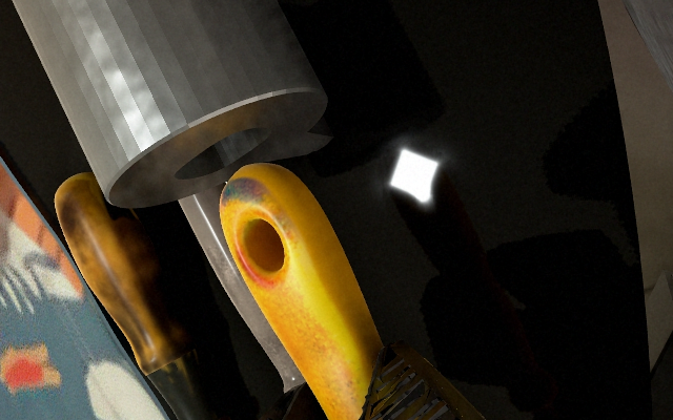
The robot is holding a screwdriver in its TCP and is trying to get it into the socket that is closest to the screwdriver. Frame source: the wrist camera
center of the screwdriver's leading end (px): [243, 166]
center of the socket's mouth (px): [223, 154]
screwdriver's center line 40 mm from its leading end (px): [339, 353]
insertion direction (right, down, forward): [-0.46, -0.89, 0.10]
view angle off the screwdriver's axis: 76°
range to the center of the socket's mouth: 12.0 cm
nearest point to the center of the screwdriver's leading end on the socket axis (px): [233, 174]
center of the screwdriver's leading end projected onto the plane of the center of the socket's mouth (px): [233, 145]
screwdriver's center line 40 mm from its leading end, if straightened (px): [338, 354]
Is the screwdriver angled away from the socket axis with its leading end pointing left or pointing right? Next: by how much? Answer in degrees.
0°
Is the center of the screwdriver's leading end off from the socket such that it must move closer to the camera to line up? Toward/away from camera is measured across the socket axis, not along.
no
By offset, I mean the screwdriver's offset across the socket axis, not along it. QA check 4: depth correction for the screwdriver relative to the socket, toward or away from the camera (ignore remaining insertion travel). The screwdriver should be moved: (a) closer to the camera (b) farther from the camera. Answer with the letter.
b
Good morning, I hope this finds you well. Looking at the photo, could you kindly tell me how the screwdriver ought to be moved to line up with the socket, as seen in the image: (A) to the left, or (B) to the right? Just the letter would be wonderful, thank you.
A
